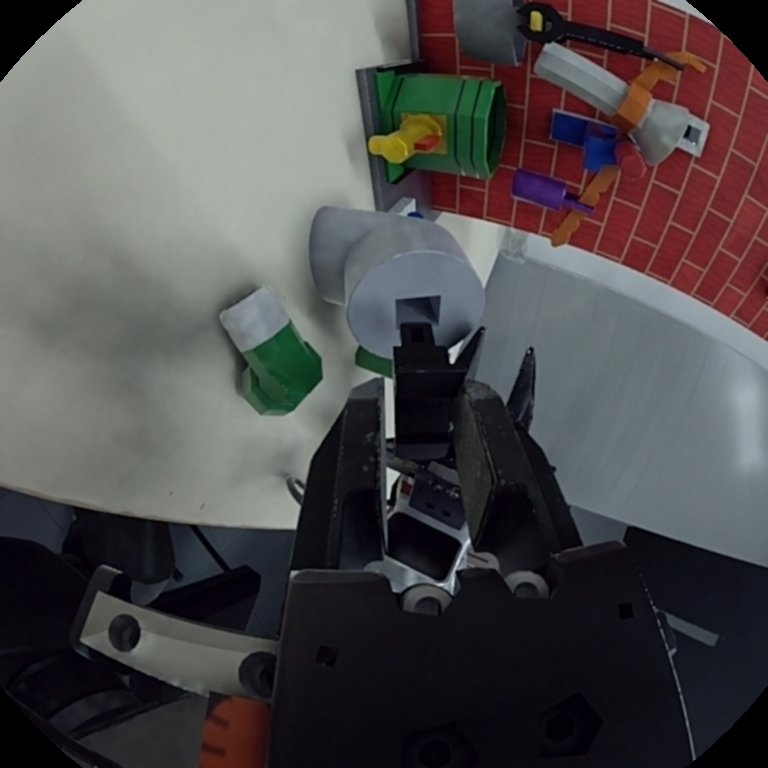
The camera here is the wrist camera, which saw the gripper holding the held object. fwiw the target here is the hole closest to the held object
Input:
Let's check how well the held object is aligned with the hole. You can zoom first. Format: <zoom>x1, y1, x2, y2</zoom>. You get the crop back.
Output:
<zoom>340, 220, 550, 430</zoom>
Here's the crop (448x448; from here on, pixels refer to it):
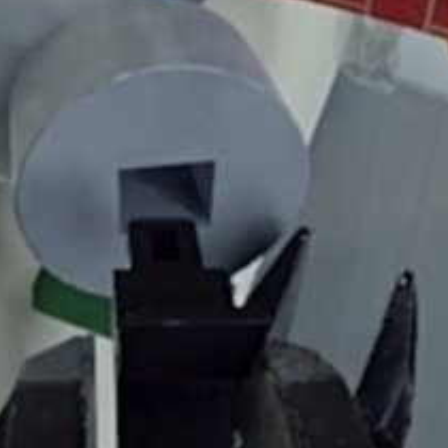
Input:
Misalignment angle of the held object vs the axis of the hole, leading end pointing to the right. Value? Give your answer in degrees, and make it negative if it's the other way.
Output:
4.7
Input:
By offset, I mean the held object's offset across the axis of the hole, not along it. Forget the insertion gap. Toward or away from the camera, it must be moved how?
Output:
Away from the camera
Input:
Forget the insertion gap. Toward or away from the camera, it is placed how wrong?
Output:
Too much toward the camera
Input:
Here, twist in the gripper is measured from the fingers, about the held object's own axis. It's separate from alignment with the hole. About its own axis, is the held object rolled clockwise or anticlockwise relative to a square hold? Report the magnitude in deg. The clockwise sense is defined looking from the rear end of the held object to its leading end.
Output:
clockwise, 0.5 degrees
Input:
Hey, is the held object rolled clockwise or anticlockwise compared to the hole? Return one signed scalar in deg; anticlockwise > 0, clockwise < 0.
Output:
-2.0
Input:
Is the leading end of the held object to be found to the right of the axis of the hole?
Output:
no
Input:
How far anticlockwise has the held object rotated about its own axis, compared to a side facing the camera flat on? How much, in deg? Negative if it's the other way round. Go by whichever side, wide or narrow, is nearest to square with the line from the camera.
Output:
-8.2
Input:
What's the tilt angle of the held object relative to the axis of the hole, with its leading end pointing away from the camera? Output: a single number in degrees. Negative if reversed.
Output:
4.9
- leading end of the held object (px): (159, 234)
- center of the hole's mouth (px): (166, 198)
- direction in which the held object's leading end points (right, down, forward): [-0.01, -0.74, 0.67]
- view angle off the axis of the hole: 40.9 degrees
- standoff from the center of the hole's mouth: 15 mm
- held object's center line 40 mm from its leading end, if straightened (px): (207, 419)
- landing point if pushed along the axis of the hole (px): (145, 183)
